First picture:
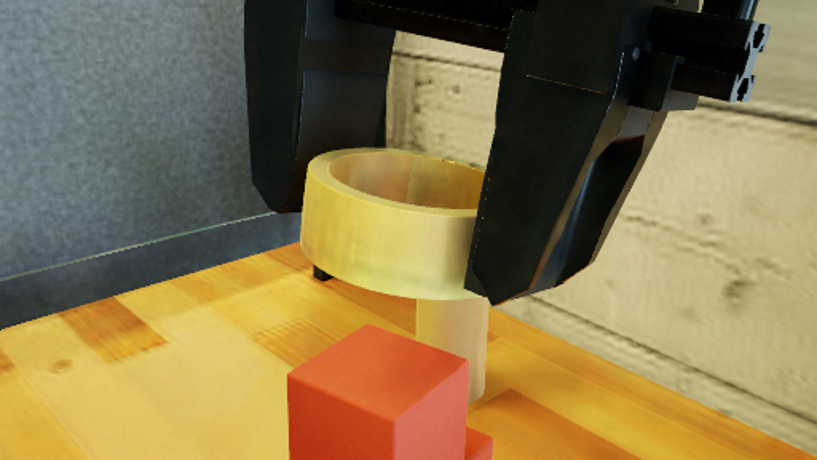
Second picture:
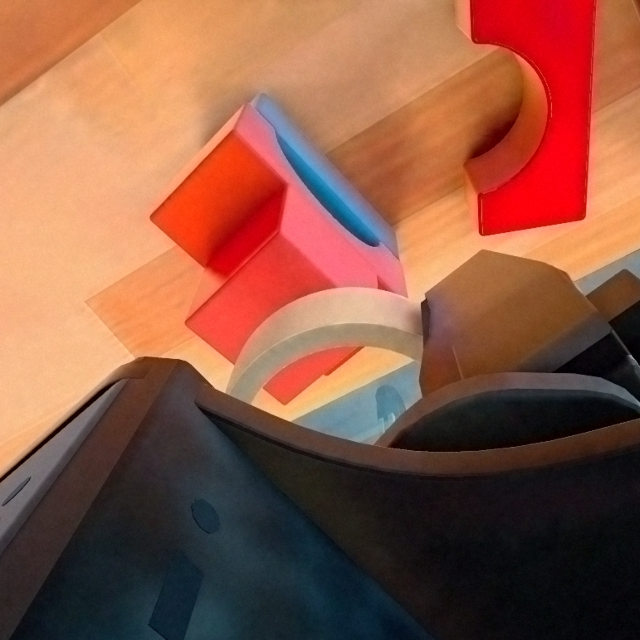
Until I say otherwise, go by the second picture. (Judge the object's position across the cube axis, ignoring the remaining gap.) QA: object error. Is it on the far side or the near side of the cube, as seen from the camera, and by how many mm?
Near side, 4 mm

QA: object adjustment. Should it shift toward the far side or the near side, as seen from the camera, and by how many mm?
Far side, 4 mm

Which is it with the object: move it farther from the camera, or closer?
Move it farther from the camera, 4 mm.

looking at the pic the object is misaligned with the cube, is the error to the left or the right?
to the right

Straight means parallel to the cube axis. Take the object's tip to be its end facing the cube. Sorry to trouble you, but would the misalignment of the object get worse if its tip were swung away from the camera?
Yes
